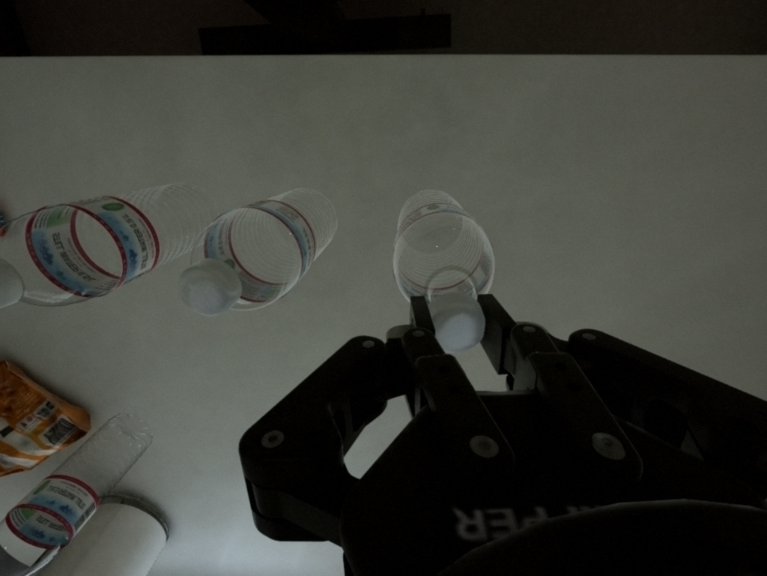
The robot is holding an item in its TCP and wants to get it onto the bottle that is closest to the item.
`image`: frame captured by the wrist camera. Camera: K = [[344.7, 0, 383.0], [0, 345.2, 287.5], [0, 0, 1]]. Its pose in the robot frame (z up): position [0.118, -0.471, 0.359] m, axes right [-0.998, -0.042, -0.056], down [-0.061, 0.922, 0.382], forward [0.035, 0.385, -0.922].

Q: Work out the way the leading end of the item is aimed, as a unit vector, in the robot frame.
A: [0.07, -0.13, -0.99]
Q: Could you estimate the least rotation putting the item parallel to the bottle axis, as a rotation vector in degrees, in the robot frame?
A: [8, 4, 0]
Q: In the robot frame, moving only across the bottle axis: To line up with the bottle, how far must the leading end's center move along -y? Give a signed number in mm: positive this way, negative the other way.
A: +7
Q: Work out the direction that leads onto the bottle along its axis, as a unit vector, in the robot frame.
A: [0.00, 0.00, -1.00]
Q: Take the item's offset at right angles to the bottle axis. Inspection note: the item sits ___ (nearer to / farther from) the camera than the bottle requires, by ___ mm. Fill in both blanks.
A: Farther from, 7 mm
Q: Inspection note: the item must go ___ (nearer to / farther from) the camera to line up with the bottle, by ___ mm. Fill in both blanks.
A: Nearer to, 7 mm
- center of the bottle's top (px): [453, 300]
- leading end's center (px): [451, 316]
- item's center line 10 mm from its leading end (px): [455, 329]
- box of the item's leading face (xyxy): [422, 291, 481, 339]
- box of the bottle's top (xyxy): [430, 278, 477, 320]
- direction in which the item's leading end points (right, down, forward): [-0.01, -0.50, 0.86]
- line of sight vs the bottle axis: 26 deg
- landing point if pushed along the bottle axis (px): [451, 313]
